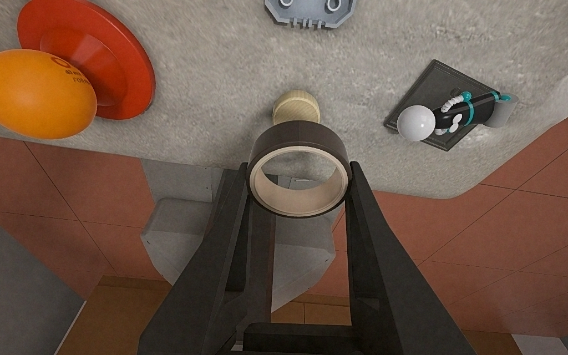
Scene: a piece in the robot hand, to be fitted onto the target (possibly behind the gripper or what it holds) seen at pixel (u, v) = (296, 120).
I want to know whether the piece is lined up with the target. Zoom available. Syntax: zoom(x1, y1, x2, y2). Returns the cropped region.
zoom(190, 30, 390, 230)
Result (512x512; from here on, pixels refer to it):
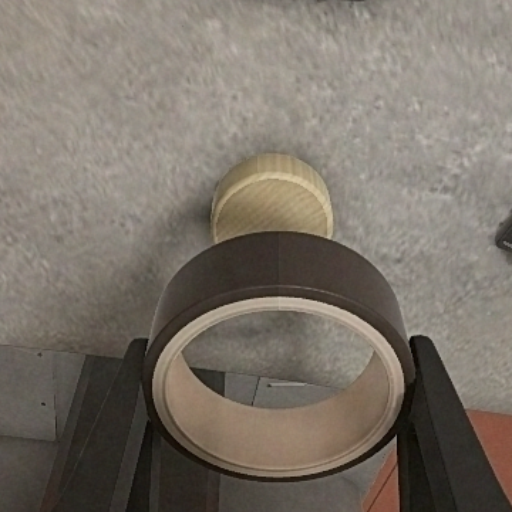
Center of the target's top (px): [271, 231]
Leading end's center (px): [276, 339]
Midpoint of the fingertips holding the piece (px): [276, 348]
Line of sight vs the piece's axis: 39.1°
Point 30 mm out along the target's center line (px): [274, 300]
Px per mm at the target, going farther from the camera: 3.4
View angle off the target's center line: 30.7°
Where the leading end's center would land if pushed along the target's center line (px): [271, 215]
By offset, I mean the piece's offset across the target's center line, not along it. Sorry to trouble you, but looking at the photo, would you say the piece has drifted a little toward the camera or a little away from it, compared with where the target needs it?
toward
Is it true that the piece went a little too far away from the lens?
No
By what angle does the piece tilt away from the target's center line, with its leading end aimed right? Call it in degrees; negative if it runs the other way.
+1.3
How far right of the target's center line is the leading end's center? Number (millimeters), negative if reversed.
+0.2
